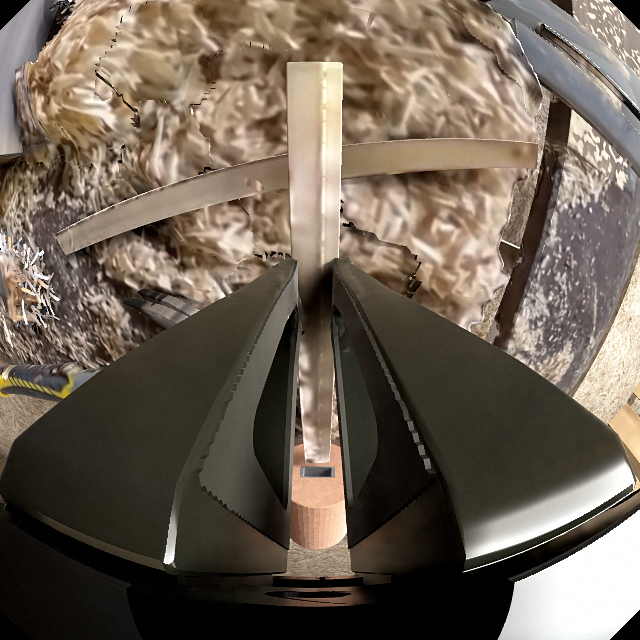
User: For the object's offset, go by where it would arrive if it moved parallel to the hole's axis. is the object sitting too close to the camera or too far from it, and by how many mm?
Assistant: too far from the camera, 2 mm
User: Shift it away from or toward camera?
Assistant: Toward
